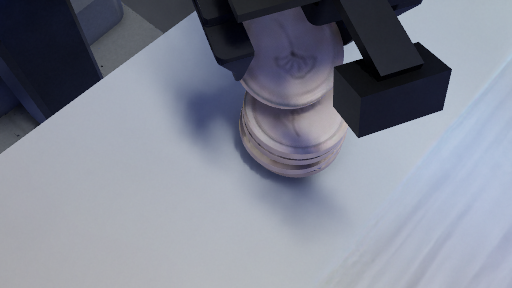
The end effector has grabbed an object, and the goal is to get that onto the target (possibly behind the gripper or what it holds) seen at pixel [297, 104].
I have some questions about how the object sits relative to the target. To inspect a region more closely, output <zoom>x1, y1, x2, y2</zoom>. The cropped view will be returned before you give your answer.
<zoom>160, 0, 420, 260</zoom>
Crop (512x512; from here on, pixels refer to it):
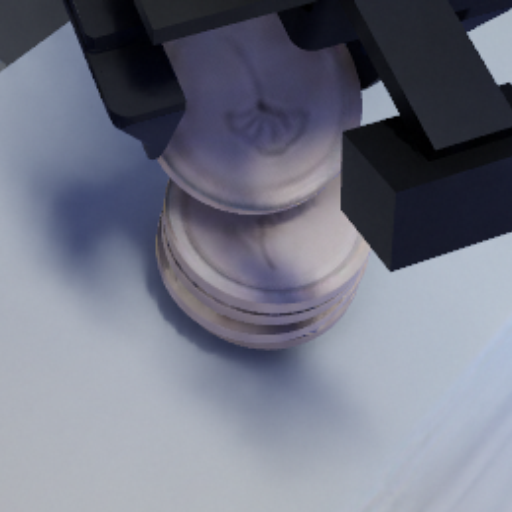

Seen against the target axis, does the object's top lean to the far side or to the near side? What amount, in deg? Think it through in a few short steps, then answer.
Leading end at (249, 105)
10 mm back along its center line: (256, 98)
If it were straight, that would be at (252, 87)
The difference has a component of 7.9 px to the near side
At about 2.35 px/mm, that's 7.9 / 2.35 = 3.4 mm
Its top leans asin(3.4 / 10) = 20° that way, so its leading end points to the far side
Final answer: 20 degrees to the near side

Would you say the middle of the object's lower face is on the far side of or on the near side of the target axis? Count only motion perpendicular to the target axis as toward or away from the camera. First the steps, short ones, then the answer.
Leading end at (249, 105), target at (271, 206)
Gap along the axis ≈ 23.9 mm
Pushed straight on, it lands at (242, 142)
Its miss has a component of 56.7 px to the far side
Scale that way ≈ 2.27 px/mm
Offset = 56.7 / 2.27 = 25.0 mm
Final answer: Far side

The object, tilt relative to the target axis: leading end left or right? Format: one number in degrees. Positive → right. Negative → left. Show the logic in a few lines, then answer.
Leading end at (249, 105)
10 mm back along its center line: (256, 98)
If it were straight, that would be at (252, 87)
The difference has a component of 5.9 px right
At about 2.89 px/mm, that's 5.9 / 2.89 = 2.0 mm
Its top leans asin(2.0 / 10) = 12° that way, so its leading end points left
Final answer: -12

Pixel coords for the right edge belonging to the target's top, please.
(378, 228)

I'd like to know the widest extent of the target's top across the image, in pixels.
214

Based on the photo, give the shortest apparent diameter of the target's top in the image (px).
184

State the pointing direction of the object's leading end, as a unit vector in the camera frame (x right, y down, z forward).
[-0.17, 0.06, 0.98]

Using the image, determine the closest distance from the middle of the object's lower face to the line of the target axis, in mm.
29.4
